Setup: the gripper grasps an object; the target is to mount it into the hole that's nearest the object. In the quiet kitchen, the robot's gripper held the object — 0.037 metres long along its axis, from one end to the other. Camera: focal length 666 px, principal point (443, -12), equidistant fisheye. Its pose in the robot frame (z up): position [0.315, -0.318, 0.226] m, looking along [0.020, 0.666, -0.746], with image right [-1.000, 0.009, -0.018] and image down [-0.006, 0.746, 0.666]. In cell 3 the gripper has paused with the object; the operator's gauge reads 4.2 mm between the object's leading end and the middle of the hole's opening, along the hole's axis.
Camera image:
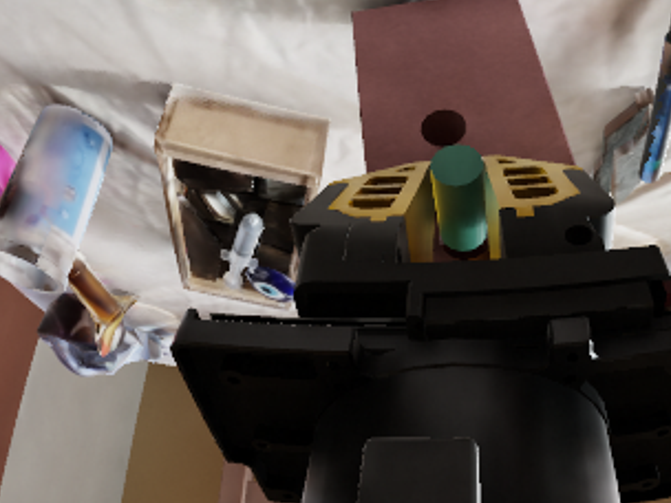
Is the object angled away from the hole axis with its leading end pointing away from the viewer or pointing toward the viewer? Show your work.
If it were straight, the object would be seen about 27° from end-on
It's seen about 32° from end-on
Its tail end leans 32 - 27 = 5° away from the viewer, so its leading end points toward the viewer
Final answer: Toward
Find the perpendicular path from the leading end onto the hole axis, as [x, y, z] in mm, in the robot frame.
[-0.4, 0.0, -0.4]
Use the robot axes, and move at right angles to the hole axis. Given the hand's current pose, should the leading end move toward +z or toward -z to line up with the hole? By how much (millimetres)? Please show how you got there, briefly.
Move to the right ≈ 0.4 mm, along [-0.99, -0.06, -0.09]
Move away from the viewer ≈ 0.3 mm, along [0.09, 0.01, -1.00]
z: 0.4 × -0.09 + 0.3 × -1.0 = -0.3 mm
Final answer: 0.3 mm -z
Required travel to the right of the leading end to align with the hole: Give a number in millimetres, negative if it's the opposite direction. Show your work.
Leading end at (463, 231), hole at (465, 236)
Gap along the axis ≈ 4.2 mm
Pushed straight in, it lands at (464, 237)
Its miss has a component of 1.3 px to the left
Scale that way ≈ 3.03 px/mm
Offset = 1.3 / 3.03 = 0.4 mm
Final answer: 0.4
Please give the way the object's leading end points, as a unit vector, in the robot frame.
[-0.07, 1.00, 0.07]
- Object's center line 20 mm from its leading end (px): (460, 197)
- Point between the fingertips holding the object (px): (459, 178)
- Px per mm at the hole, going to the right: 3.0
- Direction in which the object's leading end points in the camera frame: [0.07, 0.79, 0.61]
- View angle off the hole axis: 27 deg
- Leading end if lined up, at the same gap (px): (464, 230)
